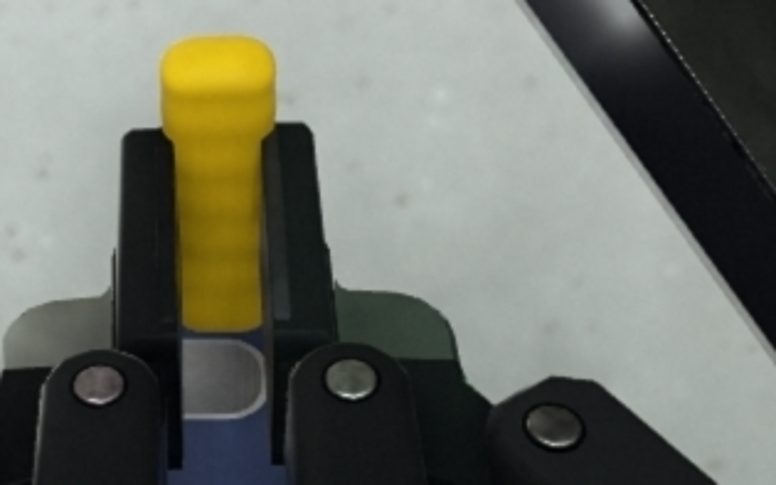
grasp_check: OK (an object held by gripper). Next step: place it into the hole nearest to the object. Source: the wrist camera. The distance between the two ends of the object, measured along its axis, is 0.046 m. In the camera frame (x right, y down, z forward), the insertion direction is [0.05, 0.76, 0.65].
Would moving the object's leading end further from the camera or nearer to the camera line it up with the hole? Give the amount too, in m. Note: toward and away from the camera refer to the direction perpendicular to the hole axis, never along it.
nearer, 0.002 m
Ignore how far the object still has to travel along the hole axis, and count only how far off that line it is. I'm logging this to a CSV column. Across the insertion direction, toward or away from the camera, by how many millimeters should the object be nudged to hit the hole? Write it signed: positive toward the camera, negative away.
2
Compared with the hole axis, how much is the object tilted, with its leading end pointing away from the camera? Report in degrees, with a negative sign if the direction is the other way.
0
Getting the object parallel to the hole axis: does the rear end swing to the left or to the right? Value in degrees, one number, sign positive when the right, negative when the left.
+1
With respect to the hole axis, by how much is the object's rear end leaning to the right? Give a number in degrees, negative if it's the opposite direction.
-1
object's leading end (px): [221, 316]
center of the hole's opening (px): [199, 377]
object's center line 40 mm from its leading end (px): [218, 85]
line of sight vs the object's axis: 43°
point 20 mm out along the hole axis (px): [199, 276]
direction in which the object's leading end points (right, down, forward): [0.07, 0.76, 0.65]
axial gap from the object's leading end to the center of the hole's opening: 0.010 m
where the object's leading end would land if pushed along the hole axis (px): [221, 366]
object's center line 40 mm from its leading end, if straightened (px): [223, 84]
